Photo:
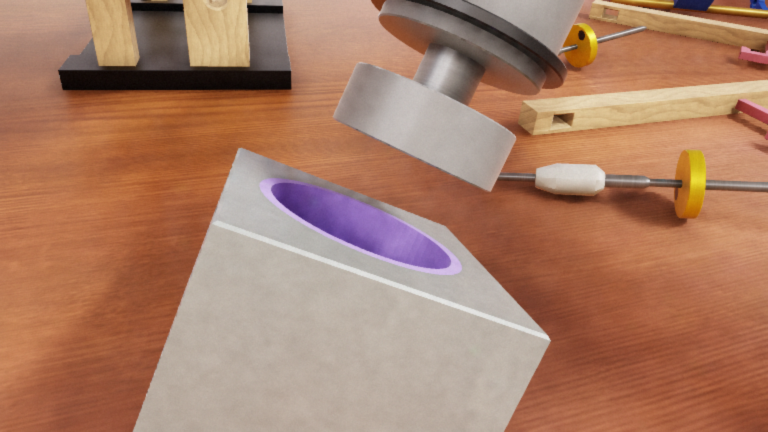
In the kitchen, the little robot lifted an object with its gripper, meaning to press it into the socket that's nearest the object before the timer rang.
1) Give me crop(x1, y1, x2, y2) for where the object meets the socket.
crop(200, 0, 600, 400)
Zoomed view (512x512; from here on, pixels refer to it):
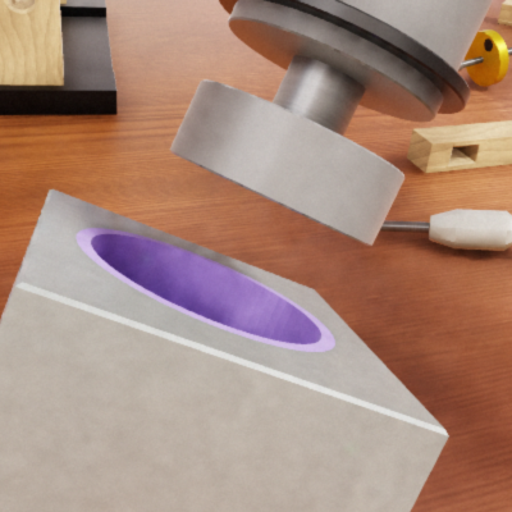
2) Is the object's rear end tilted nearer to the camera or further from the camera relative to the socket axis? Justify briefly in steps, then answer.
If it were straight, the object would be seen about 86° from end-on
It's seen about 90° from end-on
Its rear end leans 90 - 86 = 4° further from the camera, so its leading end points nearer to the camera
=> further
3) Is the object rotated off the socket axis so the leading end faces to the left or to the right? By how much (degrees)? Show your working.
Leading end at (270, 199)
30 mm back along its center line: (349, 31)
If it were straight, that would be at (345, 26)
The difference has a component of 5.7 px to the right
At about 6.21 px/mm, that's 5.7 / 6.21 = 0.9 mm
Its rear end leans asin(0.9 / 30) = 2° that way, so its leading end points to the left
=> left, 2°
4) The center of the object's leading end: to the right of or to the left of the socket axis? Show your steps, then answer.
Leading end at (270, 199), socket at (208, 285)
Gap along the axis ≈ 18.1 mm
Pushed straight in, it lands at (227, 296)
Its miss has a component of 21.8 px to the right
Scale that way ≈ 5.8 px/mm
Offset = 21.8 / 5.8 = 3.8 mm
=> right
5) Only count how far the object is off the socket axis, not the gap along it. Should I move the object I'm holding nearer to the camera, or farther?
I should move it farther.
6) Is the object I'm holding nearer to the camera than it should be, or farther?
It's nearer than it should be.
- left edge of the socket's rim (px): (94, 236)
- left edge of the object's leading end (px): (169, 151)
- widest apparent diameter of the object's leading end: 223 px
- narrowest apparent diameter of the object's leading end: 1 px
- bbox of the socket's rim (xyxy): [90, 234, 321, 343]
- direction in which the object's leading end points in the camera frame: [-0.43, 0.90, 0.12]
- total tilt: 4°
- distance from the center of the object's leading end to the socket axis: 4.1 mm
